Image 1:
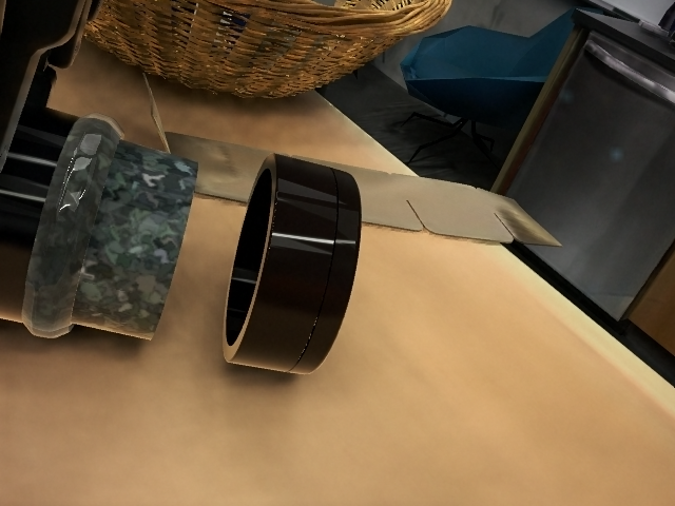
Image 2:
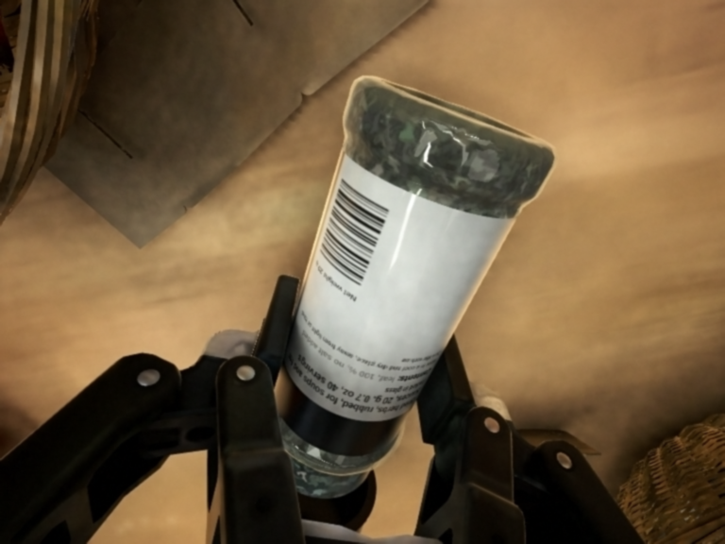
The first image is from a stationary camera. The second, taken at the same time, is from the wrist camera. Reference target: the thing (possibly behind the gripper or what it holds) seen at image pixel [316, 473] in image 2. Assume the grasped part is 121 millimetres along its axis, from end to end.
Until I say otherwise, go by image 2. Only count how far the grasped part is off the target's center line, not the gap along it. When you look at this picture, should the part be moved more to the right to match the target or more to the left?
right
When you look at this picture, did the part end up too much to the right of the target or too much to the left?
left
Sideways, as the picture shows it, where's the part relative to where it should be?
Too far left
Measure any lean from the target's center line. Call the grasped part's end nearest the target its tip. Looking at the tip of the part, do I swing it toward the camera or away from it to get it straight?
Toward
